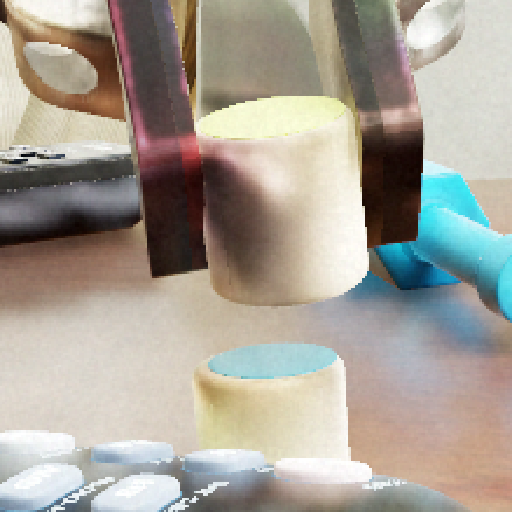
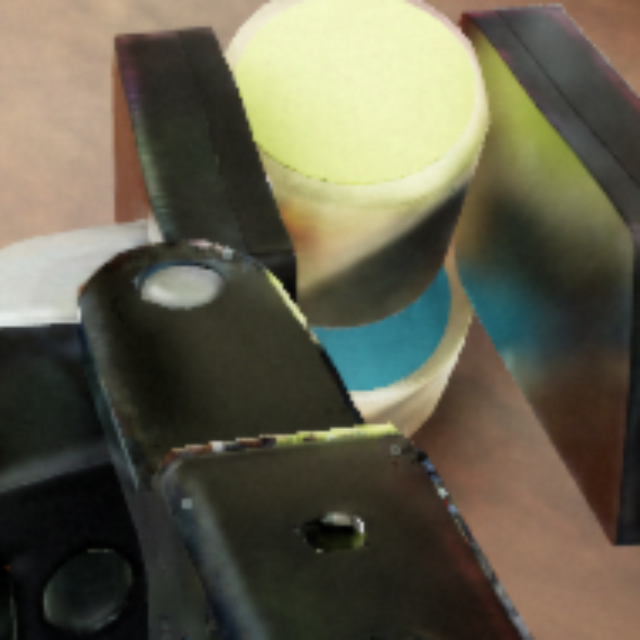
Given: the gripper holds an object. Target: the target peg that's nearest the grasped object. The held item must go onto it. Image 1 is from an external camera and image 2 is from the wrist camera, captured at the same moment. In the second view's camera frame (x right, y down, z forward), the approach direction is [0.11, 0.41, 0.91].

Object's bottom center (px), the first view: (290, 279)
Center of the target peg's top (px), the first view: (266, 361)
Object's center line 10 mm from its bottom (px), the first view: (280, 197)
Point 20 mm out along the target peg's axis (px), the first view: (254, 193)
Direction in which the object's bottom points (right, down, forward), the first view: [0.11, 0.88, 0.46]
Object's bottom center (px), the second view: (323, 224)
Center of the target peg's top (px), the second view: (358, 282)
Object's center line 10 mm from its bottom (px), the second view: (339, 155)
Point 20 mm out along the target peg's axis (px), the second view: (384, 187)
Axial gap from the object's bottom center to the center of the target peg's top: 9.8 mm
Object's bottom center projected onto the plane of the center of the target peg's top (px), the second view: (313, 269)
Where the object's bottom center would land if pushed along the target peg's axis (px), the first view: (295, 361)
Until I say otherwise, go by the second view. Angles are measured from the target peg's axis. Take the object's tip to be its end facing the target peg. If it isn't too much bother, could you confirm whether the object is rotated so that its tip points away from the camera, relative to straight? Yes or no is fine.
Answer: No
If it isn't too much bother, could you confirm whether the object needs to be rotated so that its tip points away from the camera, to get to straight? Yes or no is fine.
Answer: Yes
